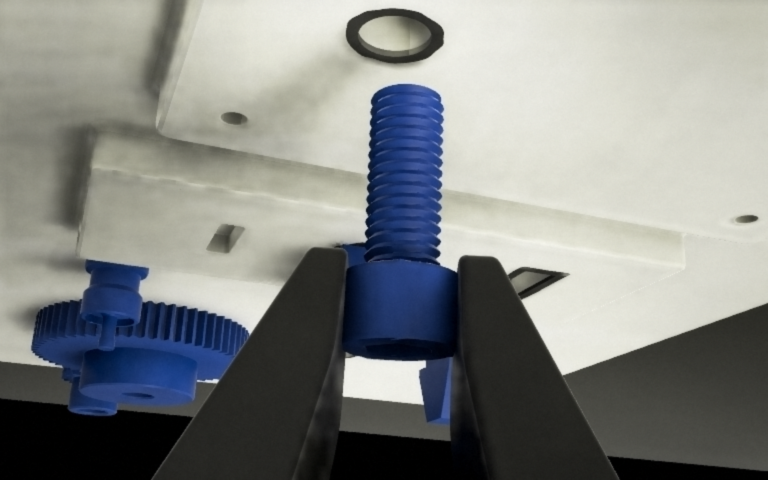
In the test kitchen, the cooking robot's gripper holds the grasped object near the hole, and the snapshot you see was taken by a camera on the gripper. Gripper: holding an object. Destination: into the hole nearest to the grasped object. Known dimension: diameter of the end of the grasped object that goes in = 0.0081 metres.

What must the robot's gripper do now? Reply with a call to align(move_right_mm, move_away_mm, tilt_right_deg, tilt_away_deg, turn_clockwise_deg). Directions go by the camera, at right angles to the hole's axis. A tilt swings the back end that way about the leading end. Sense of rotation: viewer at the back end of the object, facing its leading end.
align(-1.7, 3.7, 0, -3, 0)
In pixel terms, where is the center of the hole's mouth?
[394, 36]
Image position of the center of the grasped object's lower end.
[407, 100]
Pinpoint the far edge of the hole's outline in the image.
[394, 56]
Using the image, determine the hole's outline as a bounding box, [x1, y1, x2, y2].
[357, 15, 431, 56]
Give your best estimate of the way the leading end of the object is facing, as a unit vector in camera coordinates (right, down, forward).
[0.04, -0.96, 0.29]
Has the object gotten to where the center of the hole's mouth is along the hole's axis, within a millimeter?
no
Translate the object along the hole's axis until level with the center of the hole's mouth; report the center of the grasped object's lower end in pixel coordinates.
[409, 19]
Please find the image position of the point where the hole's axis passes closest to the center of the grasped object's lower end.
[392, 115]
